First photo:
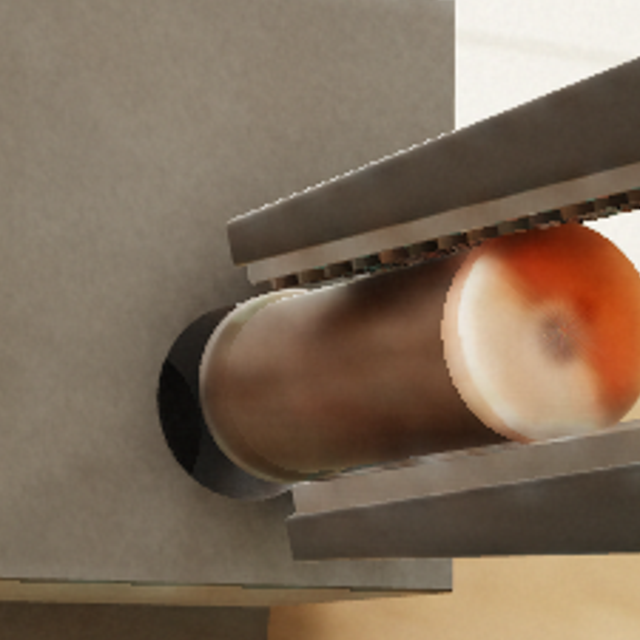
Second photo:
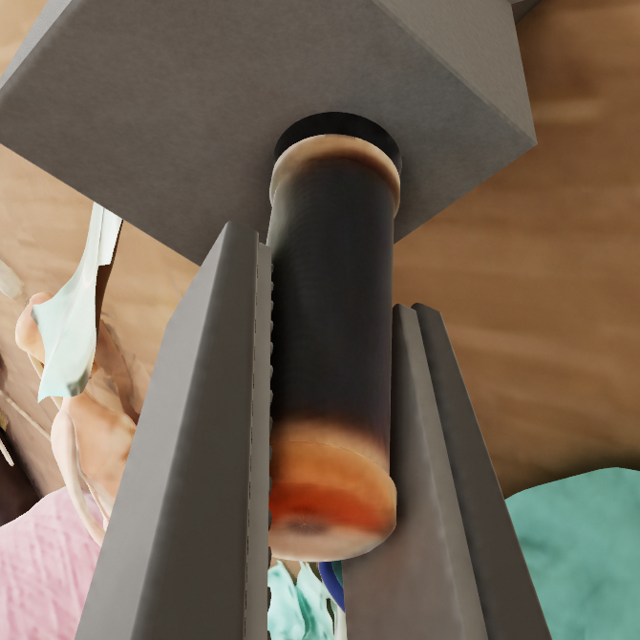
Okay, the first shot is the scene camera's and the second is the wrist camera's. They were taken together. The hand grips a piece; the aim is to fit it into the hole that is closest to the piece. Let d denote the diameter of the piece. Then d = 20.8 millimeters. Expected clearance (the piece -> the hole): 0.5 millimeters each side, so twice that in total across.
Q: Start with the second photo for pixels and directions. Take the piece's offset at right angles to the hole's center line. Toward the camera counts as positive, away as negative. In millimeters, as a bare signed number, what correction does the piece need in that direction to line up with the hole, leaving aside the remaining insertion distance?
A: -1.5
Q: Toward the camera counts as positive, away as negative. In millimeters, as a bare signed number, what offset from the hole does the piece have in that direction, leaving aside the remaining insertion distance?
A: 1.5
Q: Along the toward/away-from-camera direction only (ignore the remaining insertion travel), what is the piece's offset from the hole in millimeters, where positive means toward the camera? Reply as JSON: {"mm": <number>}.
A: {"mm": 1.5}
